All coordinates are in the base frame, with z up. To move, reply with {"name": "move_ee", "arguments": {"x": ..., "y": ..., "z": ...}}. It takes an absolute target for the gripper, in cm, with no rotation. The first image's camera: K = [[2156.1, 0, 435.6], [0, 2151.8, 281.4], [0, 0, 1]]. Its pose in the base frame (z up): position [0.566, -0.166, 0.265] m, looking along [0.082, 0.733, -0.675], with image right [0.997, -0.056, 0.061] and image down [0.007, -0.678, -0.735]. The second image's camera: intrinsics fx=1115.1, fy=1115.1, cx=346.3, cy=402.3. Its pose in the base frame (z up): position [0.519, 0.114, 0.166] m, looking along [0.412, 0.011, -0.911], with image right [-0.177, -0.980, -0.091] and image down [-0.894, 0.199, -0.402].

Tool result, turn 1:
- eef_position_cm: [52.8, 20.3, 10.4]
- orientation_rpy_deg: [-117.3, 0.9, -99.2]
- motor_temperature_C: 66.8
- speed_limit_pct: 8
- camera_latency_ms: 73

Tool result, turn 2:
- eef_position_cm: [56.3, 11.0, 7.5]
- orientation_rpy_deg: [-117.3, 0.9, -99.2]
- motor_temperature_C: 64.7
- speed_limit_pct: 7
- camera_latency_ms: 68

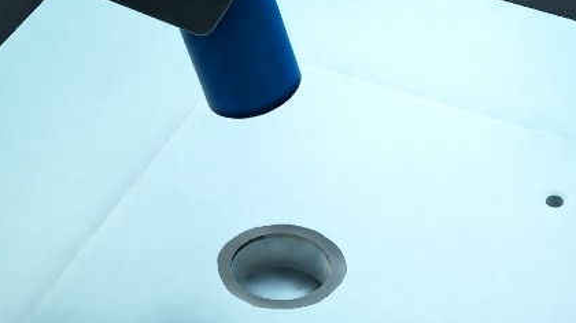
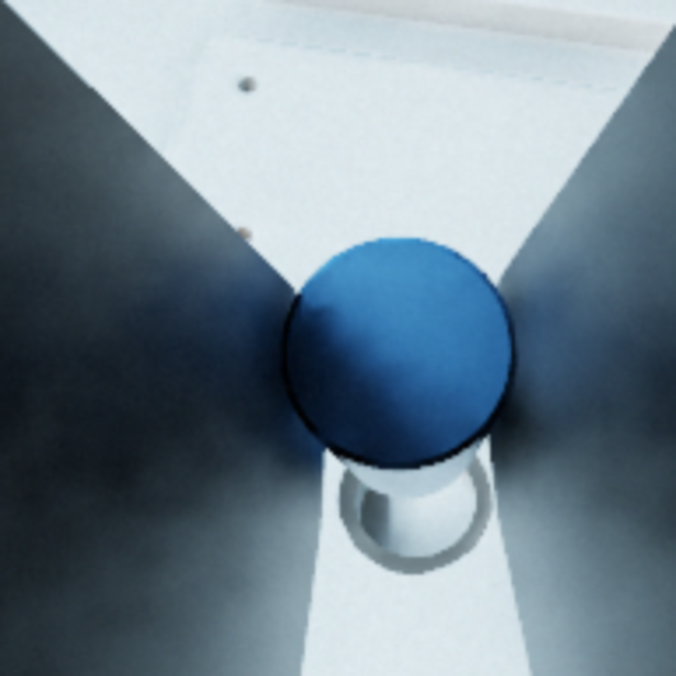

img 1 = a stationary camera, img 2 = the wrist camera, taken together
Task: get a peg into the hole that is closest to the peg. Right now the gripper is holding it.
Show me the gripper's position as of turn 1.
[52.8, 20.3, 10.4]
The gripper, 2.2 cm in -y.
{"name": "move_ee", "arguments": {"x": 56.3, "y": 8.8, "z": 7.5}}
